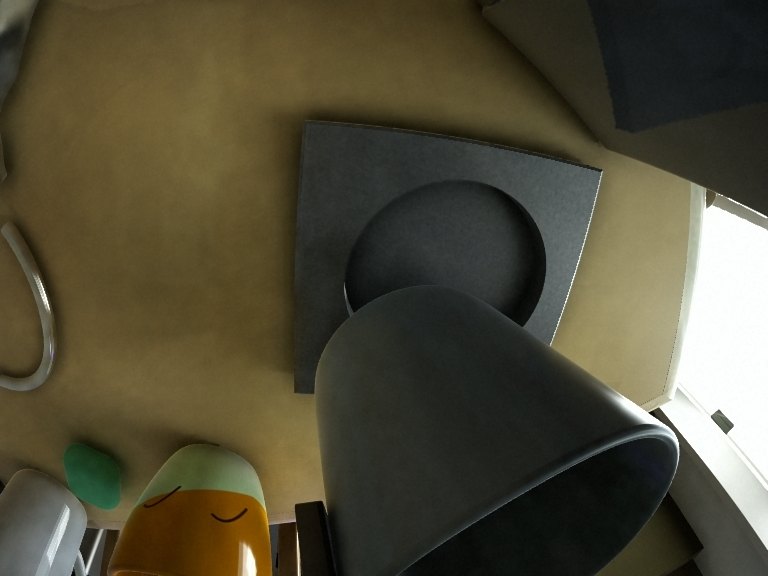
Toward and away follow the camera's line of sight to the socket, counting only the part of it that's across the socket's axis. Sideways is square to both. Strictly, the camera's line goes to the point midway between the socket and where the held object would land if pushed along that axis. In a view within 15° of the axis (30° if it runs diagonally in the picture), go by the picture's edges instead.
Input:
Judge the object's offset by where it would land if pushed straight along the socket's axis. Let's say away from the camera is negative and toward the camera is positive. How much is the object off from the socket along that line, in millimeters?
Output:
-21 mm
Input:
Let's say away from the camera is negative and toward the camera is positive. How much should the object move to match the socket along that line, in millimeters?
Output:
+21 mm
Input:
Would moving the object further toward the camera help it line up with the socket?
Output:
Yes
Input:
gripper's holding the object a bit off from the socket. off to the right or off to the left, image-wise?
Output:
to the left
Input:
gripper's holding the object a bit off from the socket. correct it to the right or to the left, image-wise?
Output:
to the right
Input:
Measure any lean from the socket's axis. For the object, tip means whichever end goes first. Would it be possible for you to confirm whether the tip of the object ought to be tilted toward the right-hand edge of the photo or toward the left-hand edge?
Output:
It ought to be tilted toward the right-hand edge.
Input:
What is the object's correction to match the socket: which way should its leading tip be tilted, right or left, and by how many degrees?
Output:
Right, 10 degrees
